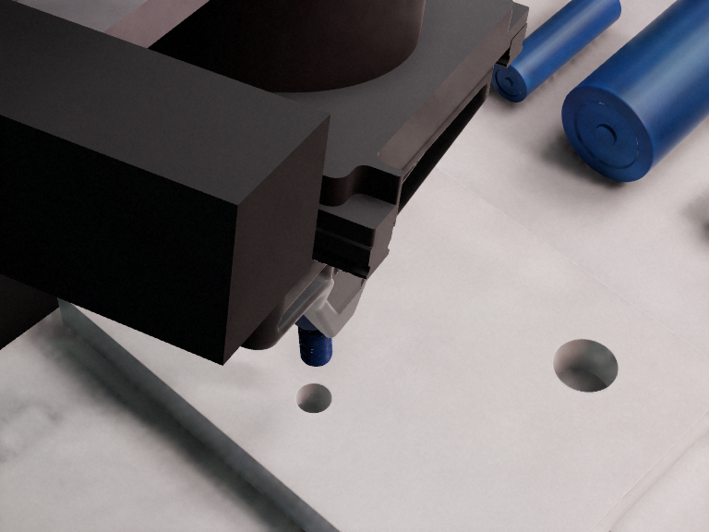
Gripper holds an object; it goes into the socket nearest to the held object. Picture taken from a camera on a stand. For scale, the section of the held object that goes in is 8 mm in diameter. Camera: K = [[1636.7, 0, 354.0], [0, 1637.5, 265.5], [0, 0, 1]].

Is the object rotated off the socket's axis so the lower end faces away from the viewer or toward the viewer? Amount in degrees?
Away, 3°
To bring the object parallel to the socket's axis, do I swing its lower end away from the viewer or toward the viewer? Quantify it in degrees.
Toward, 3°
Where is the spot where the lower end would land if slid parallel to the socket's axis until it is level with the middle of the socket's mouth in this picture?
[316, 392]
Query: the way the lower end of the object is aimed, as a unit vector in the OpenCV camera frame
[0.02, 0.58, 0.81]
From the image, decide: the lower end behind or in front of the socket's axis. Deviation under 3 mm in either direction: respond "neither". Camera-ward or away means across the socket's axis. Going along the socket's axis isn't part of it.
neither
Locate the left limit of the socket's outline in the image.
[295, 397]
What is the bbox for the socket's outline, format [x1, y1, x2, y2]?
[295, 383, 331, 412]
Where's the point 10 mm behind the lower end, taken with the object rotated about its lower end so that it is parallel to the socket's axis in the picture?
[316, 330]
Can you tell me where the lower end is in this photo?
[316, 354]
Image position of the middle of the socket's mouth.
[313, 398]
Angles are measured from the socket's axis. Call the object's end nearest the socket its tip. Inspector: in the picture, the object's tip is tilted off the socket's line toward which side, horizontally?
Right
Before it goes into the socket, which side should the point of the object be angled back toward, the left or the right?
It should be angled back toward the left.
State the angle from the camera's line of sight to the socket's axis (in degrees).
35°
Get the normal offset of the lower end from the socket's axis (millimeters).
1.8 mm
